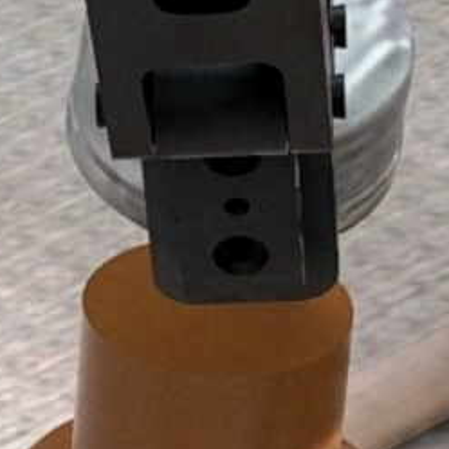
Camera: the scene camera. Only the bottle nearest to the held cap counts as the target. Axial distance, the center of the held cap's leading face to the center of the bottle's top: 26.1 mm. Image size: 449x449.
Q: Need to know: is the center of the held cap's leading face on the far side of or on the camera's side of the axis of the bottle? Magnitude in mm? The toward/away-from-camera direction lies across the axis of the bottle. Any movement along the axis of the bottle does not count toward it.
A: Camera's side, 4.0 mm
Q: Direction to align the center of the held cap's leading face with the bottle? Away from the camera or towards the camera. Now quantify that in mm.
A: Away, 4.0 mm
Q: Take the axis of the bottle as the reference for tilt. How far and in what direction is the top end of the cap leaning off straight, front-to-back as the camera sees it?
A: 14° toward the camera
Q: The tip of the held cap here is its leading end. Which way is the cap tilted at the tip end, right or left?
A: Left
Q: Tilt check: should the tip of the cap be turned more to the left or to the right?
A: right
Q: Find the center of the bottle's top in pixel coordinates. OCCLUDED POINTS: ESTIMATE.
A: (217, 304)
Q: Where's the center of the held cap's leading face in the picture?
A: (232, 137)
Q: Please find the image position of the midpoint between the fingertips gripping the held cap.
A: (246, 113)
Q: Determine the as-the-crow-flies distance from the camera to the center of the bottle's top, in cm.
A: 64.4 cm
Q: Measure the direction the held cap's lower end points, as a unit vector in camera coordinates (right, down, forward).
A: [-0.12, 0.71, 0.70]
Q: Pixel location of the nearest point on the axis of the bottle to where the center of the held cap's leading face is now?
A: (230, 121)
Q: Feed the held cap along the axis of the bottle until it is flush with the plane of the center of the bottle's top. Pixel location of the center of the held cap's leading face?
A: (220, 321)
